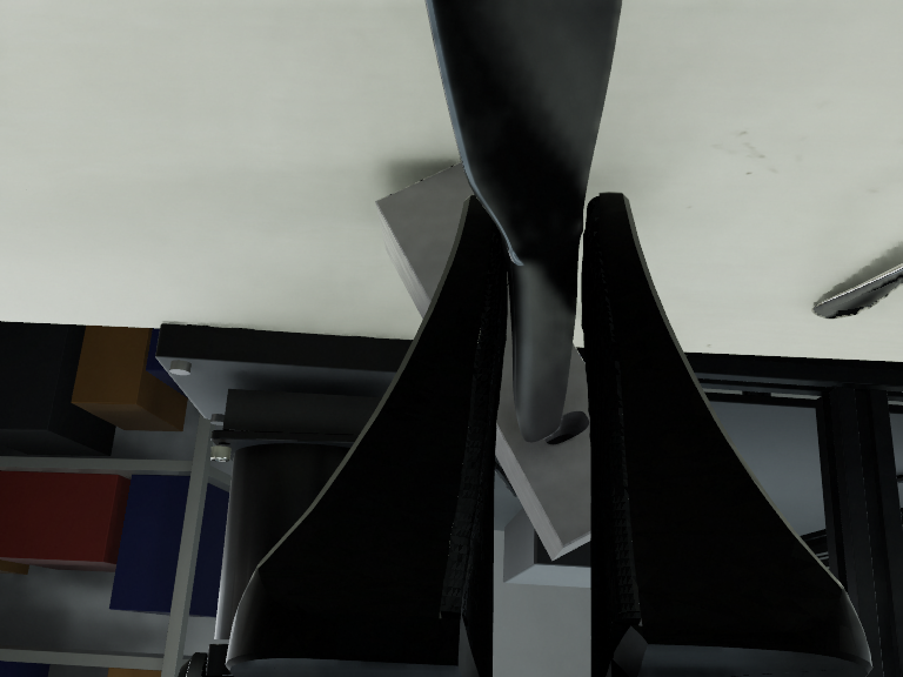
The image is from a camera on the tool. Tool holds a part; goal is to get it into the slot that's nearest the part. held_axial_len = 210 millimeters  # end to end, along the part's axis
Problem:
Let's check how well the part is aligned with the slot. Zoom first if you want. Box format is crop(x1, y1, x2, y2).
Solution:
crop(470, 360, 630, 520)
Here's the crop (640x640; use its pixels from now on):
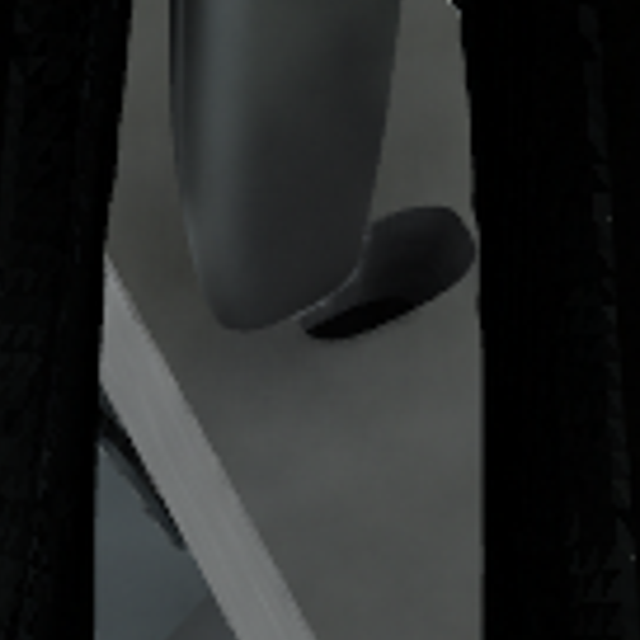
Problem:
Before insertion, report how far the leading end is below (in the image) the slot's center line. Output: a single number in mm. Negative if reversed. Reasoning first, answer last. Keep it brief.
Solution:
Leading end at (281, 282), slot at (381, 271)
Gap along the axis ≈ 4.9 mm
Pushed straight in, it lands at (275, 300)
Its miss has a component of 28.0 px toward the bottom of the picture
Scale that way ≈ 15.73 px/mm
Offset = 28.0 / 15.73 = 1.8 mm
Final answer: 1.8
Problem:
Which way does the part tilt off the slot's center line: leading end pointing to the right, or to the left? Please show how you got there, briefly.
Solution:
Leading end at (281, 282)
50 mm back along its center line: (283, 37)
If it were straight, that would be at (353, 36)
The difference has a component of 70.0 px to the left
At about 21.01 px/mm, that's 70.0 / 21.01 = 3.3 mm
Its back end leans asin(3.3 / 50) = 4° that way, so its leading end points to the right
Final answer: right
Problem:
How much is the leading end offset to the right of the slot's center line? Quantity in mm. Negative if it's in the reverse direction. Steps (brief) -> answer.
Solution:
Leading end at (281, 282), slot at (381, 271)
Gap along the axis ≈ 4.9 mm
Pushed straight in, it lands at (275, 300)
Its miss has a component of 106.4 px to the left
Scale that way ≈ 16.11 px/mm
Offset = 106.4 / 16.11 = 6.6 mm
Final answer: -6.6
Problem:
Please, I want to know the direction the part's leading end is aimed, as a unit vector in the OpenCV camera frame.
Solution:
[0.09, 0.33, 0.94]
